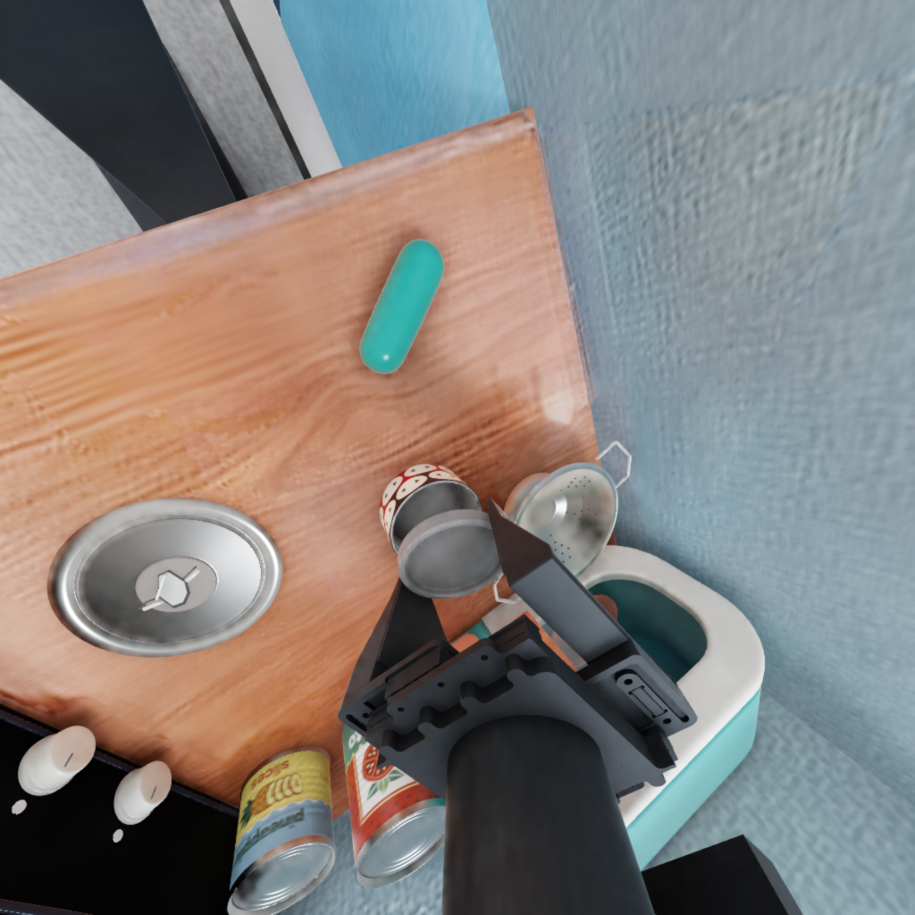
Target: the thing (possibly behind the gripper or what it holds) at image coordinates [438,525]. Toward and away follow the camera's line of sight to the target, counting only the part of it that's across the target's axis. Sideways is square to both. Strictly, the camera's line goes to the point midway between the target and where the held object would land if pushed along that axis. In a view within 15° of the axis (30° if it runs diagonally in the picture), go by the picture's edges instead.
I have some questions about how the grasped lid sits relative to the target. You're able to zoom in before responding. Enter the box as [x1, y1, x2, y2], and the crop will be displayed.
[340, 400, 550, 610]
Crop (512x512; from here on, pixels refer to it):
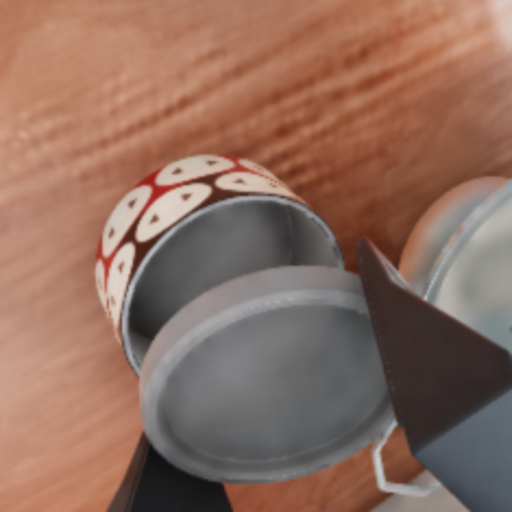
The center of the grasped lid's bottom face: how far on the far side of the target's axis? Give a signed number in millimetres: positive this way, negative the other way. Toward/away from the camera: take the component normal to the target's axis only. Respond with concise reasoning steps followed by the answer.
Leading end at x=277, y=367, target at x=240, y=305
Gap along the axis ≈ 19.3 mm
Pushed straight on, it lands at x=248, y=327
Its miss has a component of 22.2 px to the far side
Scale that way ≈ 3.04 px/mm
Offset = 22.2 / 3.04 = 7.3 mm
=> +7.3
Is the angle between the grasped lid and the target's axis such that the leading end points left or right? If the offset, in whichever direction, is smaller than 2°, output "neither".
Right
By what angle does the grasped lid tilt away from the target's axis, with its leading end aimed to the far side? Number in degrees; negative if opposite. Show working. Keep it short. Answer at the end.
Leading end at x=277, y=367
10 mm back along its center line: x=286, y=400
If it were straight, that would be at x=294, y=391
The difference has a component of 3.5 px to the far side
At about 3.18 px/mm, that's 3.5 / 3.18 = 1.1 mm
Its rear end leans asin(1.1 / 10) = 6° that way, so its leading end points to the near side
=> -6
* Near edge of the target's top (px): x=177, y=220
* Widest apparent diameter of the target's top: 245 px
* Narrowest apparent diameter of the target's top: 195 px
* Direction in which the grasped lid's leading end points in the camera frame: [-0.21, -0.54, 0.81]
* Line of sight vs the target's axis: 37°
